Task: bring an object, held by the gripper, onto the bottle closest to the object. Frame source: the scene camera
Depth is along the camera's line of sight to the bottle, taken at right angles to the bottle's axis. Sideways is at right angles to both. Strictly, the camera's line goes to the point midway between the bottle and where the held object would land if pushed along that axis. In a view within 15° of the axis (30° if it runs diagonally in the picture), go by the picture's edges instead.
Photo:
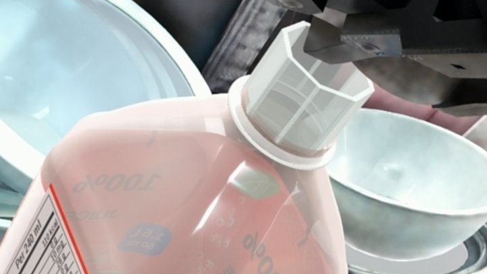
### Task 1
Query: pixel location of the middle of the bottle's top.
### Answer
(329, 59)
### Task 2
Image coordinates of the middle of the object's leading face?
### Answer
(393, 59)
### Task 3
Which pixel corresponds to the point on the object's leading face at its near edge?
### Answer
(374, 85)
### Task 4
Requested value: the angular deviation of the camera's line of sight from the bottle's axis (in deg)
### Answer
62°
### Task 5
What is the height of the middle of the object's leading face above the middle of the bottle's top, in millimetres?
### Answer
7.0 mm
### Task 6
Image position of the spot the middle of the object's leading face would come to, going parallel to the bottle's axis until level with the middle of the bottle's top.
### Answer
(377, 78)
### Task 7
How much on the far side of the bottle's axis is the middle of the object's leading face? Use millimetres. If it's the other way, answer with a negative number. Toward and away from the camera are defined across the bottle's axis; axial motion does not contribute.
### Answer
8.1
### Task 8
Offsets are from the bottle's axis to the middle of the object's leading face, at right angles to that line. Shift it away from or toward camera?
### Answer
Toward
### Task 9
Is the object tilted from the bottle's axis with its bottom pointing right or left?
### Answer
right
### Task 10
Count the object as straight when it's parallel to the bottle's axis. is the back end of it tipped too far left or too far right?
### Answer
left
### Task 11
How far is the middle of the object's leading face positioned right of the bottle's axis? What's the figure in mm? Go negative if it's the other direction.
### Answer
12.2
